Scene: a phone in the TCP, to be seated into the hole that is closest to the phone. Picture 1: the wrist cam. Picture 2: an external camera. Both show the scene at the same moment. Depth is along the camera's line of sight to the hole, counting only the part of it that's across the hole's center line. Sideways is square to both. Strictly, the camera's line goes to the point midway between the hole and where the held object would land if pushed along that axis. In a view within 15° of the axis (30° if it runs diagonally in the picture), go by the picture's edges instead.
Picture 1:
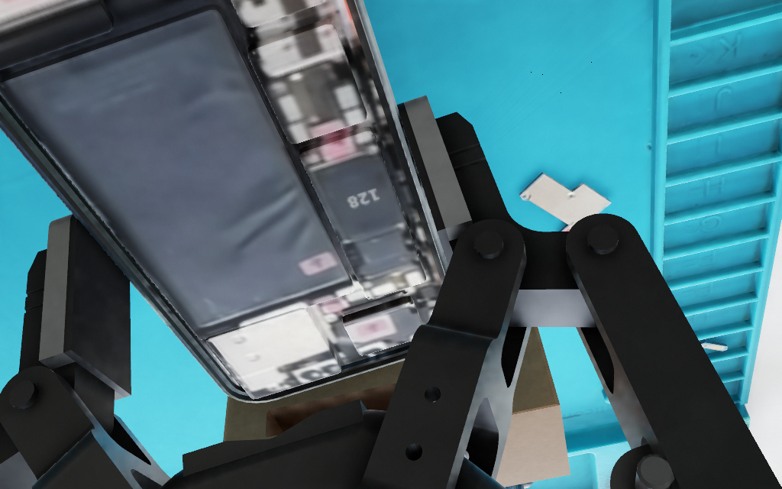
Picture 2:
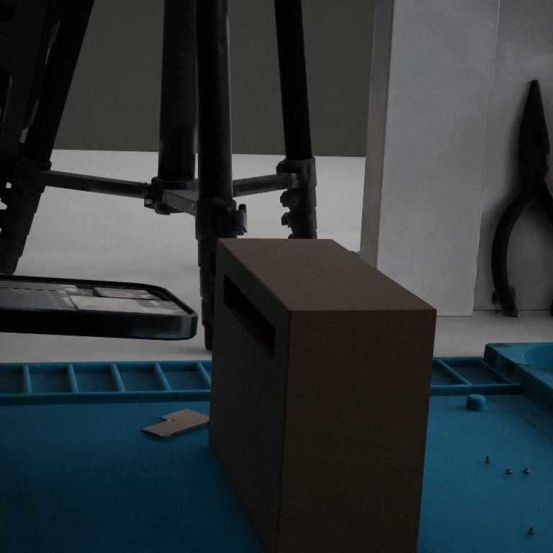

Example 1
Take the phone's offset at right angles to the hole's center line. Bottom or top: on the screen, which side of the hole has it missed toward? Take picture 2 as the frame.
top
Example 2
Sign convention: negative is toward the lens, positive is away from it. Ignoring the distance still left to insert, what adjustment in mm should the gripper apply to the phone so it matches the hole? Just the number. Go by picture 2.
2.4
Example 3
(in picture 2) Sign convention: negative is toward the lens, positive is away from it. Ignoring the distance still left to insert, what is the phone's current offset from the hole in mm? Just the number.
-2.4
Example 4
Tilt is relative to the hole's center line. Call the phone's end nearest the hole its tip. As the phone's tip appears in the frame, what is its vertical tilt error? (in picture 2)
Tip tilted down
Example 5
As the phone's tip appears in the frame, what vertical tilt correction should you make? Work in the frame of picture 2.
Tip tilted up
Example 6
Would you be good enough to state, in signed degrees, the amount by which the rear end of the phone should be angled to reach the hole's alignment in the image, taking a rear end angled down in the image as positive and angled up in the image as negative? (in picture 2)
+3.5°
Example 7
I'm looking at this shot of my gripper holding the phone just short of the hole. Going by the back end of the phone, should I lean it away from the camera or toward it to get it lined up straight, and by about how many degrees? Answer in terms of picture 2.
Away from the camera, 2.5°
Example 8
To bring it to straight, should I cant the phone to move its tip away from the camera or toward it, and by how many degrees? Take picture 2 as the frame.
Tip toward the camera, 2.5°
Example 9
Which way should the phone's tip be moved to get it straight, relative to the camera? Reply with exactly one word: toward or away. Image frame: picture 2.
toward
